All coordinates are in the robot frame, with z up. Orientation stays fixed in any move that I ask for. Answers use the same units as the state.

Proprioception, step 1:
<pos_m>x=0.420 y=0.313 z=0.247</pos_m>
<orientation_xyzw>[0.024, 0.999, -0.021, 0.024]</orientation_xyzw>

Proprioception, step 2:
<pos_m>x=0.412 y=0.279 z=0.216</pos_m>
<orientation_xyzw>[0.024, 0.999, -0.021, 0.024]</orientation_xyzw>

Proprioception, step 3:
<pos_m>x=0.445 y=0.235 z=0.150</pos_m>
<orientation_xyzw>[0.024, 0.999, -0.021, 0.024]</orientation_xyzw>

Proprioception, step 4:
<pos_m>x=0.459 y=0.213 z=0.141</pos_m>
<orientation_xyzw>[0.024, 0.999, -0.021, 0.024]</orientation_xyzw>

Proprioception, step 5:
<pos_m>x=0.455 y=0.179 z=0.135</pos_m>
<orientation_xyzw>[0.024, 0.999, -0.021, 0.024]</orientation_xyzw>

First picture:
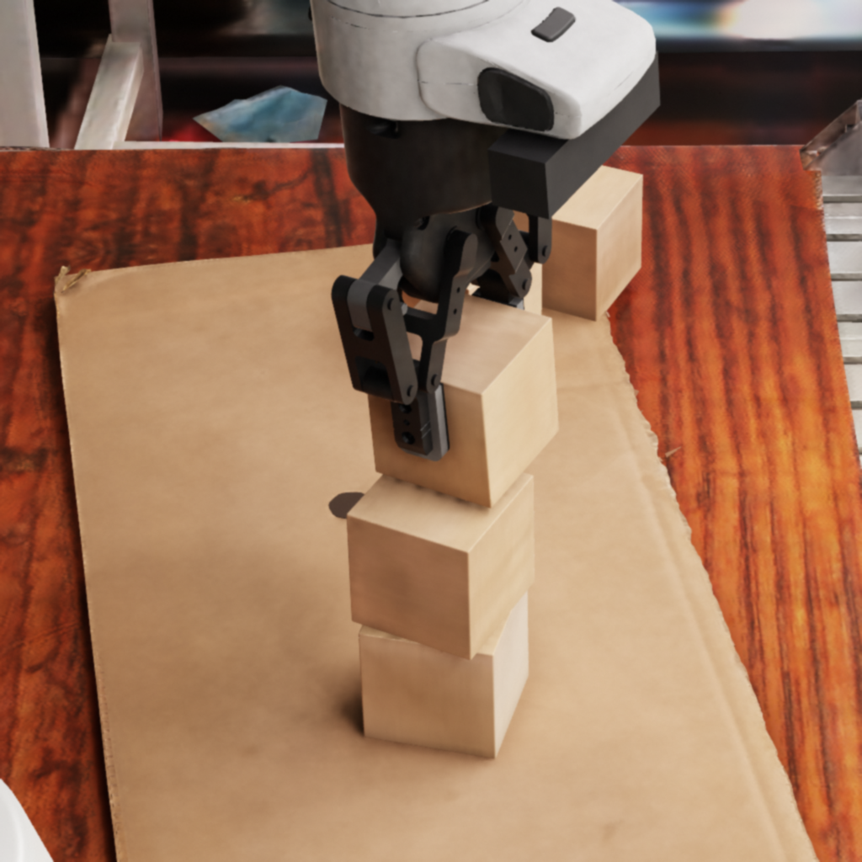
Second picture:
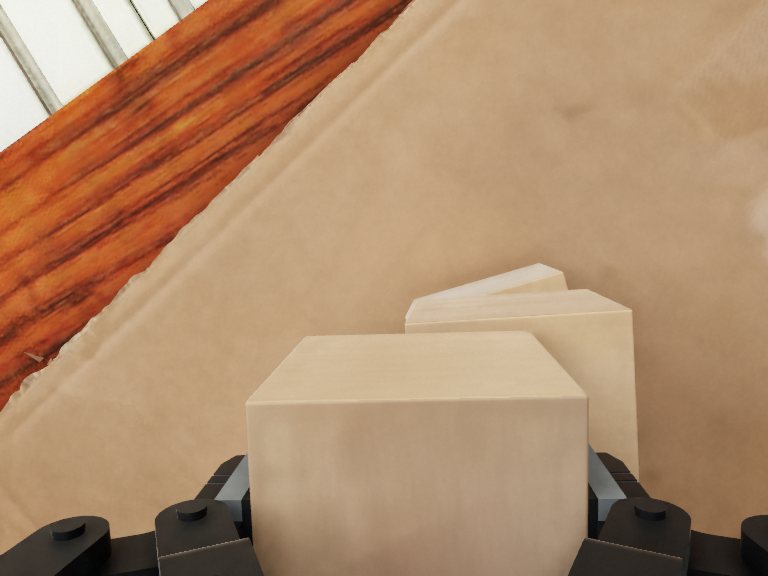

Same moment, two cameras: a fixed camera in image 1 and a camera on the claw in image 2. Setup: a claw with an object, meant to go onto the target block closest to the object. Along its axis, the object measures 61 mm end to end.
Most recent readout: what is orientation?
[0.024, 0.999, -0.021, 0.024]
